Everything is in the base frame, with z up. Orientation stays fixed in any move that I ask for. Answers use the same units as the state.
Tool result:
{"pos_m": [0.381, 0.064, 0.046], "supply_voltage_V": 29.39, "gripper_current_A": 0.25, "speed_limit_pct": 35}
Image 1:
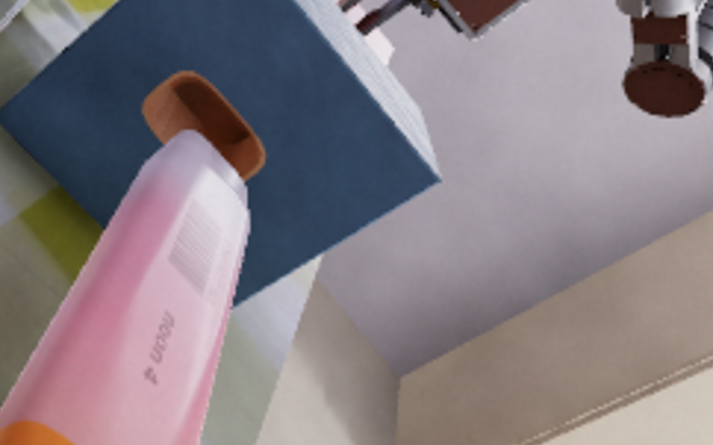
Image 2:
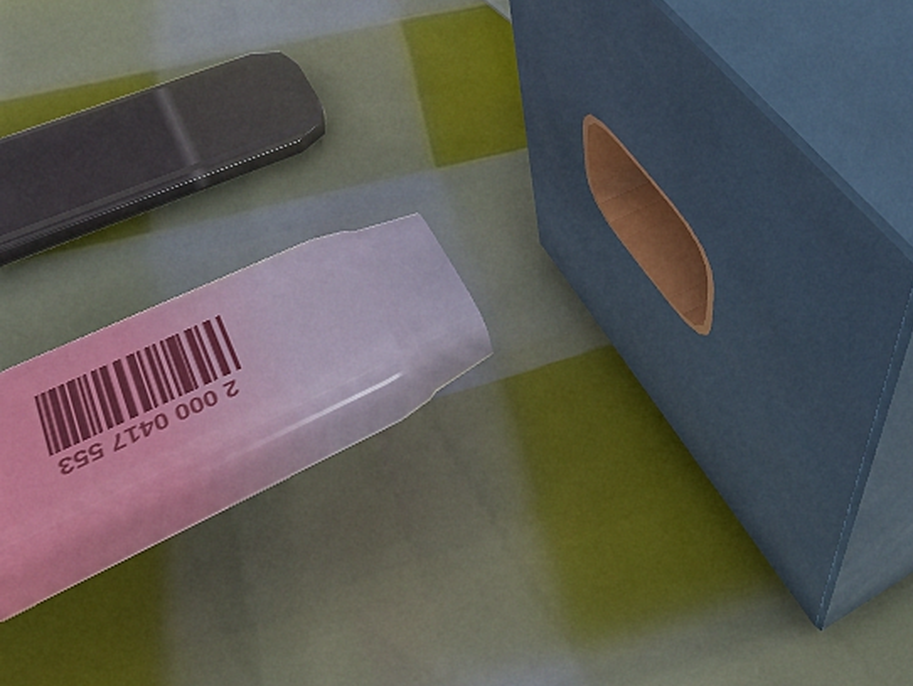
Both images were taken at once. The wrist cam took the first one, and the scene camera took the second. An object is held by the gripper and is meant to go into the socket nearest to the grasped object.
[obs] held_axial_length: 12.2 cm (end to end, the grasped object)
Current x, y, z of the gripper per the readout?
[0.381, 0.064, 0.046]
